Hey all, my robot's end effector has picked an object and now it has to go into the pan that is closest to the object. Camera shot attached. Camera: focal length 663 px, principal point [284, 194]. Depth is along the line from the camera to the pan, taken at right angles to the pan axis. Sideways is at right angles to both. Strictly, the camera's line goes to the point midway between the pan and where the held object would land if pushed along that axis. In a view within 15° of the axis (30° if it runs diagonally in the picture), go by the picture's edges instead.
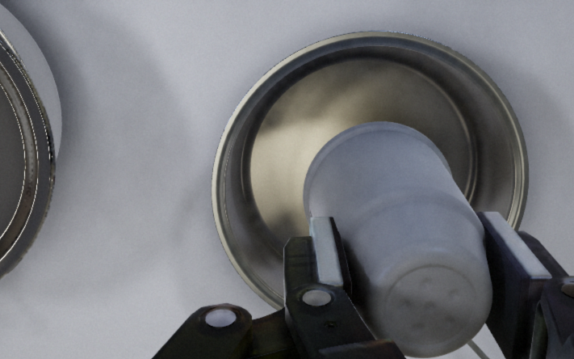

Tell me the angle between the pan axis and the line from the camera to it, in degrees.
21 degrees
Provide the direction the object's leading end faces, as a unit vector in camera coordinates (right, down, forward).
[-0.03, -0.34, 0.94]
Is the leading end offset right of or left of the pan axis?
right
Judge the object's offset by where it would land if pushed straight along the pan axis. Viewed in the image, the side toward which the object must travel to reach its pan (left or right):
Left
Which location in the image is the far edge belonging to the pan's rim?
[429, 312]
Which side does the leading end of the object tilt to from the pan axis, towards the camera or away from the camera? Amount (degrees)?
towards, 1 degree
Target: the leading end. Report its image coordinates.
[376, 192]
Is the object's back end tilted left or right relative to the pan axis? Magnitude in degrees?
left, 1 degree
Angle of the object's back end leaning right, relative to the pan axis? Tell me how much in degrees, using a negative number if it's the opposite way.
-1
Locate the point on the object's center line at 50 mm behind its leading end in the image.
[409, 263]
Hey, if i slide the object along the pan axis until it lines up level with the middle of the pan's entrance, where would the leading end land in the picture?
[375, 190]
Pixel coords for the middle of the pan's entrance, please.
[370, 194]
